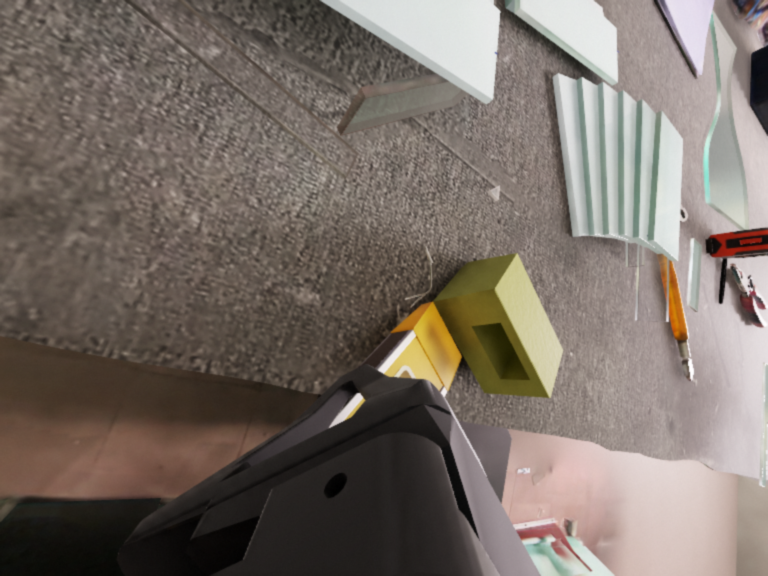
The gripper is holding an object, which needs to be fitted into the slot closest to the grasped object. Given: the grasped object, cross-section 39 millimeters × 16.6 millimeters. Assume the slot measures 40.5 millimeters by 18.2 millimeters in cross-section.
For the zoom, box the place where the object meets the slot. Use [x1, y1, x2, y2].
[350, 190, 570, 410]
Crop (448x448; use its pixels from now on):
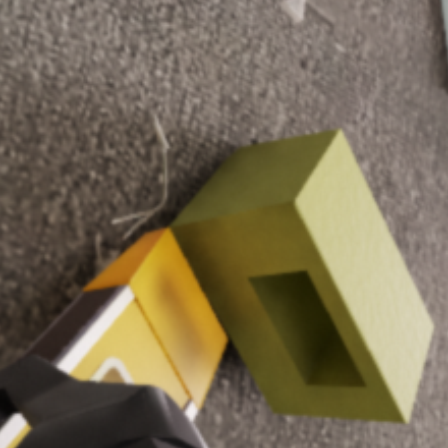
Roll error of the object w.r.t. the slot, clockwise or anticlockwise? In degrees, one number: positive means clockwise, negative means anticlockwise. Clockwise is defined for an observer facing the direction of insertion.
0
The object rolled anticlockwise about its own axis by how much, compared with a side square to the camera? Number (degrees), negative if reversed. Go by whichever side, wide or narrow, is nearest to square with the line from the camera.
-34
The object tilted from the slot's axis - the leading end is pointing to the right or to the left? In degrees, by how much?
0°
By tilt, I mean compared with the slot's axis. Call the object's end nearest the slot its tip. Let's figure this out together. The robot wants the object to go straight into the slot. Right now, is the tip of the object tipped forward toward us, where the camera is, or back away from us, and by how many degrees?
Back away from us, 4 degrees.
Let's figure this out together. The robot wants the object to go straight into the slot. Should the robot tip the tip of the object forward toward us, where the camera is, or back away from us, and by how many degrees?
Forward toward us, 4 degrees.
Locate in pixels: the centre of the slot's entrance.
(306, 331)
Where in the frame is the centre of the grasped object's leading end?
(188, 285)
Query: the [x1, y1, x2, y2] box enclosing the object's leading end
[147, 226, 228, 340]
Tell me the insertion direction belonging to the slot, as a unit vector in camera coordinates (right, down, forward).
[0.57, -0.51, 0.64]
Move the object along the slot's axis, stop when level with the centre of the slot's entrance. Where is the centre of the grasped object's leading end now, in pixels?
(201, 267)
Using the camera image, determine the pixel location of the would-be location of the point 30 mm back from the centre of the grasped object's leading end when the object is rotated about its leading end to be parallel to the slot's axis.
(137, 355)
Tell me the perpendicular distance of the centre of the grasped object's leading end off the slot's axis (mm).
34 mm
